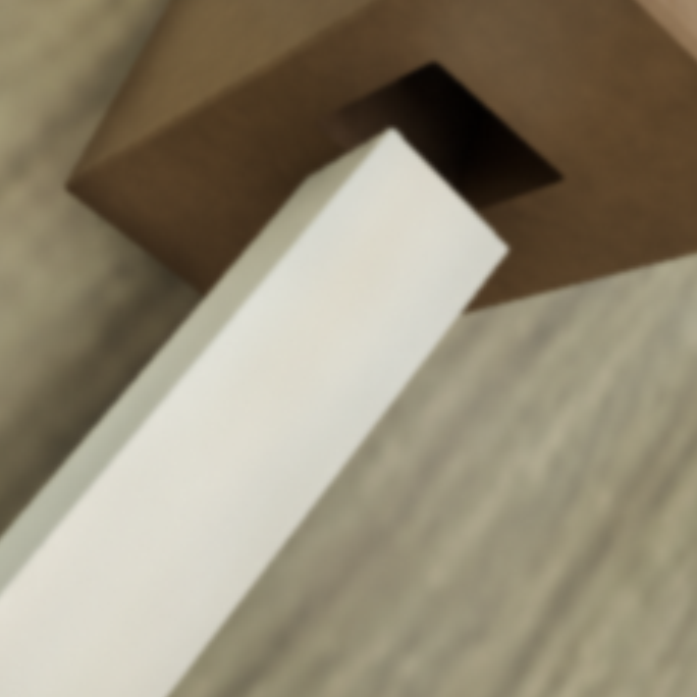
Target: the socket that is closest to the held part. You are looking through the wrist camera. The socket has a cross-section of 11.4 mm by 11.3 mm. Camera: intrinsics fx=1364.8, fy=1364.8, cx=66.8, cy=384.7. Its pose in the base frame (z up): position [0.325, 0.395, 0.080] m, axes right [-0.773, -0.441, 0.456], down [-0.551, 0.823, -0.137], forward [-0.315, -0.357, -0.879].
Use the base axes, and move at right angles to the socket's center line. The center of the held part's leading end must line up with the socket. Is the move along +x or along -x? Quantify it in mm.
1.1 mm +x

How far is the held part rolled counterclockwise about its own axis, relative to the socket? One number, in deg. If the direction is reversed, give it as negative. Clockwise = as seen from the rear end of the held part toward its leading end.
7

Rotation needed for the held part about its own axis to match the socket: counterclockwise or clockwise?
clockwise

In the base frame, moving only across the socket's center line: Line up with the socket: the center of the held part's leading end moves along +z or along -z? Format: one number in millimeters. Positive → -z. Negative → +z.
-2.2

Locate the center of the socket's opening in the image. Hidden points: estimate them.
(434, 149)

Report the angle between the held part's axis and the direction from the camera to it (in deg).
57

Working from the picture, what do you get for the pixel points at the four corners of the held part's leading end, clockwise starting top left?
(307, 176), (393, 125), (512, 248), (415, 285)

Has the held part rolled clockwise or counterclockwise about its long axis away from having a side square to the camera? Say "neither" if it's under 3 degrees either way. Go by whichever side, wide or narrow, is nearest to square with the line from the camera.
clockwise

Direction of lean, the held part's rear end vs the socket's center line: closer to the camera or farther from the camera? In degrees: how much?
0 degrees

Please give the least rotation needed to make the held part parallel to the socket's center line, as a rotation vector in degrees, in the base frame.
[6, 0, 11]

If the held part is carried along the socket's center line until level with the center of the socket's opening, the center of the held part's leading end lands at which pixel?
(423, 170)

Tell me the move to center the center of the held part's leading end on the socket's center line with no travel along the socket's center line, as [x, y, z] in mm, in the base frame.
[1.1, 0.0, 2.2]

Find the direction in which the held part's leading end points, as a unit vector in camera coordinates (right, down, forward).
[0.62, -0.72, 0.31]

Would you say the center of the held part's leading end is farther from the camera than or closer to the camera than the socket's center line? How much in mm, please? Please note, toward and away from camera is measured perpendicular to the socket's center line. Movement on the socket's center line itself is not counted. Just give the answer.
2.4 mm farther

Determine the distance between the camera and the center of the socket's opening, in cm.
8.8 cm

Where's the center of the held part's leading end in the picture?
(405, 210)

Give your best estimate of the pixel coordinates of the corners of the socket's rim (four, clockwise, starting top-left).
(312, 122), (435, 60), (567, 179), (434, 225)

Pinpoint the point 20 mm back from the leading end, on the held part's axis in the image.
(214, 445)

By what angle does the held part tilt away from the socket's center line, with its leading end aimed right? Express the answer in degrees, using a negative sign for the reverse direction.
12

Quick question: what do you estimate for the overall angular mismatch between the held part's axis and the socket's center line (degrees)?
12
